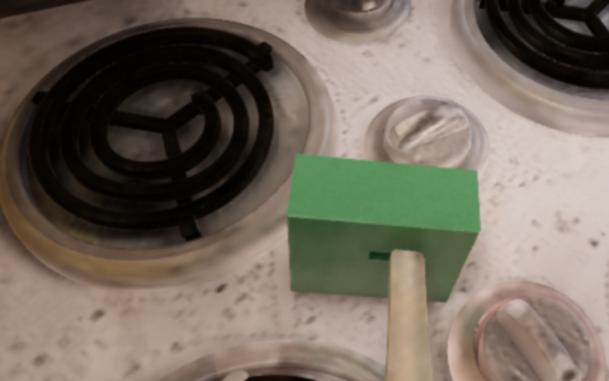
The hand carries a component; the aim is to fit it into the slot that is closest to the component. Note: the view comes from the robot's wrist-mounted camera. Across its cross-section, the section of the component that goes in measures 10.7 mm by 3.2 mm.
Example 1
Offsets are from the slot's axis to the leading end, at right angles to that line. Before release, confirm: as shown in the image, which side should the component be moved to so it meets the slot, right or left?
Left
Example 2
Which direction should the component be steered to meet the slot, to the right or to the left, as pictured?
It should be steered to the left.
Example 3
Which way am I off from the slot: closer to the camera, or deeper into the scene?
Closer to the camera.
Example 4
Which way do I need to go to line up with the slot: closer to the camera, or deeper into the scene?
Deeper into the scene.
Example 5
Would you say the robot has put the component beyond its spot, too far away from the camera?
No
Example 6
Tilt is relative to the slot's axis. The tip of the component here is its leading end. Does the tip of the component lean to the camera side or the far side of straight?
It leans to the far side, by 7.7°.
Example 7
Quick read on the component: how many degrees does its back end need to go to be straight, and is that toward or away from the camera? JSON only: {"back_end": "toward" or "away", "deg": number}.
{"back_end": "away", "deg": 7.7}
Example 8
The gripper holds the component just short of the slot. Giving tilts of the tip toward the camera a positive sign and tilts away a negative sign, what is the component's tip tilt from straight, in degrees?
-7.7°
